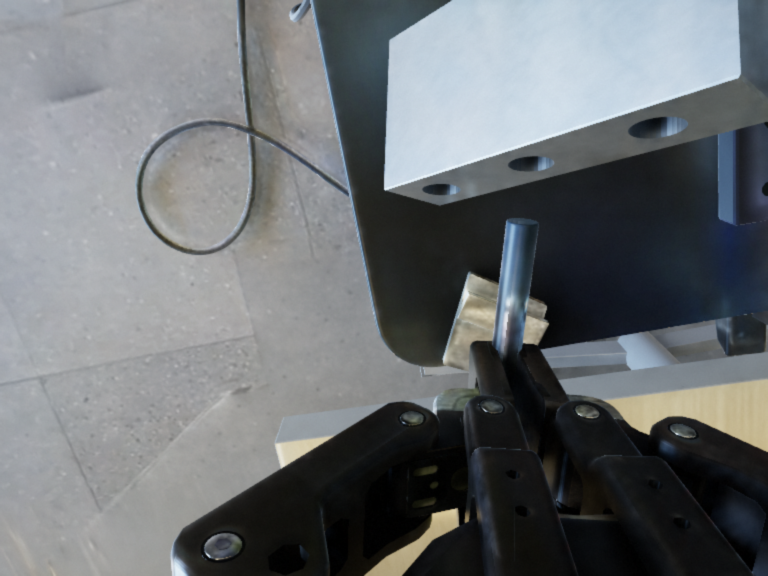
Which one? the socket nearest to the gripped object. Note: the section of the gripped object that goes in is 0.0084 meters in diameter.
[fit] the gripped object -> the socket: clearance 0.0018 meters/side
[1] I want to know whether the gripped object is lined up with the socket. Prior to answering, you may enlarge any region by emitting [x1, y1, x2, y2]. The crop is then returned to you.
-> [430, 80, 690, 340]
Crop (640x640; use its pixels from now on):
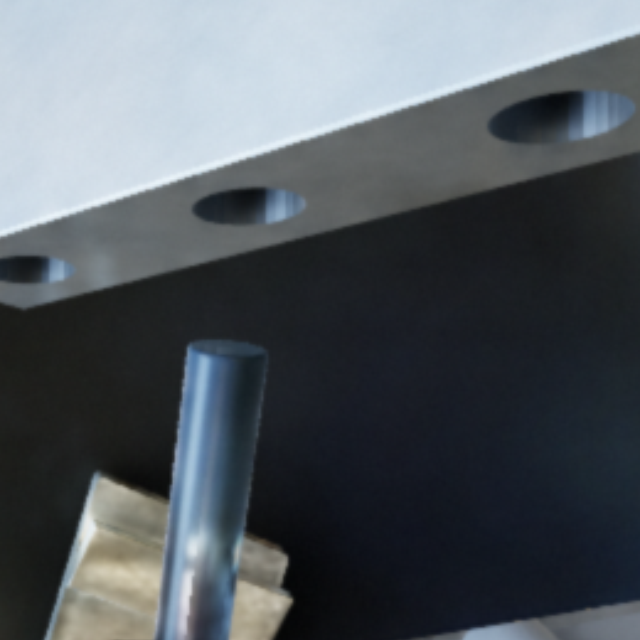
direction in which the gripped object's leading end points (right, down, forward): [0.04, -0.94, -0.34]
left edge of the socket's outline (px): [191, 209]
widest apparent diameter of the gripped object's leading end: 80 px
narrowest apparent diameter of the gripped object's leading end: 16 px
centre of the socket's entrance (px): [248, 207]
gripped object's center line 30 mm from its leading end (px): [195, 605]
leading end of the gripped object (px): [228, 347]

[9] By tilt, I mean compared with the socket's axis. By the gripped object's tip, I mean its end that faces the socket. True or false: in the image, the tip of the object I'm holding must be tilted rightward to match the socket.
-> False

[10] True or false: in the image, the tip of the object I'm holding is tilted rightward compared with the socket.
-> True
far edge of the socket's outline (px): [247, 225]
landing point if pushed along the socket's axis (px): [229, 202]

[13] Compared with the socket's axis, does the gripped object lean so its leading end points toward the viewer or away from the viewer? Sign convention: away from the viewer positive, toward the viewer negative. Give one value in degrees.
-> -26

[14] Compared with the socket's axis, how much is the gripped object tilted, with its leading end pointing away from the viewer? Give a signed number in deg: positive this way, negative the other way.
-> -26

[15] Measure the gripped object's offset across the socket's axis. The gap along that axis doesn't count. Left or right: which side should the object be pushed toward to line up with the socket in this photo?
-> right
